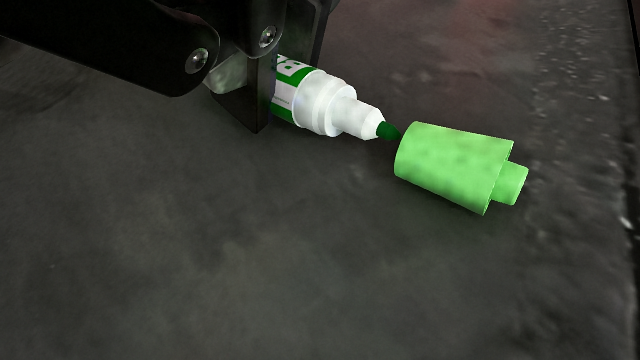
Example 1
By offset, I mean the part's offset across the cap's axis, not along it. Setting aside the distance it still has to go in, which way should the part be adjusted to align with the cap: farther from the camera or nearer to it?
Farther
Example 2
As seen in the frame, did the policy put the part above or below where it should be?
Above
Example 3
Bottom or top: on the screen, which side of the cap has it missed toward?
top
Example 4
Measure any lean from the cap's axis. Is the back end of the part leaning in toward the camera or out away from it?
away
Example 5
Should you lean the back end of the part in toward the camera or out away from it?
toward
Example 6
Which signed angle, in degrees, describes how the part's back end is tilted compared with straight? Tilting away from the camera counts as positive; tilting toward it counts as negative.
+3°
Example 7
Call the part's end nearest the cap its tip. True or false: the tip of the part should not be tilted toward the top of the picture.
False
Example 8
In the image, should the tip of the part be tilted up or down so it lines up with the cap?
up
